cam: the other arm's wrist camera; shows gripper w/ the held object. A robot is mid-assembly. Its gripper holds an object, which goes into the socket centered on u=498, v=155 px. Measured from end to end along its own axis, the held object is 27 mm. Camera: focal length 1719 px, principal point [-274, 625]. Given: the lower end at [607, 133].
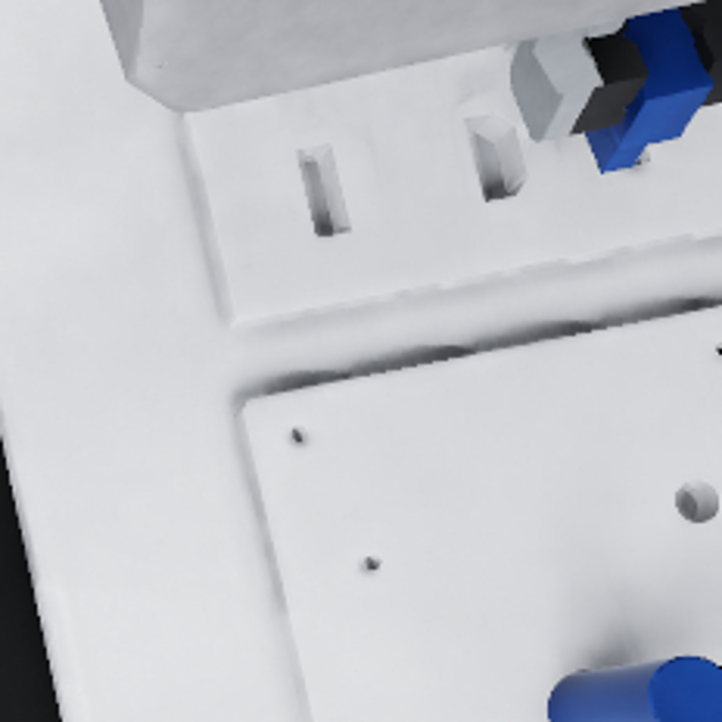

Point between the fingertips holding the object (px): [627, 94]
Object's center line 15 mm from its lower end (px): [635, 84]
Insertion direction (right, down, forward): [0.04, 0.10, 0.99]
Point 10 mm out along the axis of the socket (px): [518, 137]
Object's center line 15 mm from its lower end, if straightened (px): [646, 101]
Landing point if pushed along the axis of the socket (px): [529, 196]

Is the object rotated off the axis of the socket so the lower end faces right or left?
Right

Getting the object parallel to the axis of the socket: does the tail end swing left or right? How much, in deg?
6° right

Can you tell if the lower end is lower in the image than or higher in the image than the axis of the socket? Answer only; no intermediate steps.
Lower

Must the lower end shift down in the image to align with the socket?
No

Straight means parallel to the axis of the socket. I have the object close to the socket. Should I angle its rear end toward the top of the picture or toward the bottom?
Bottom

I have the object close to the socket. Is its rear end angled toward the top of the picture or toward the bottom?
Top
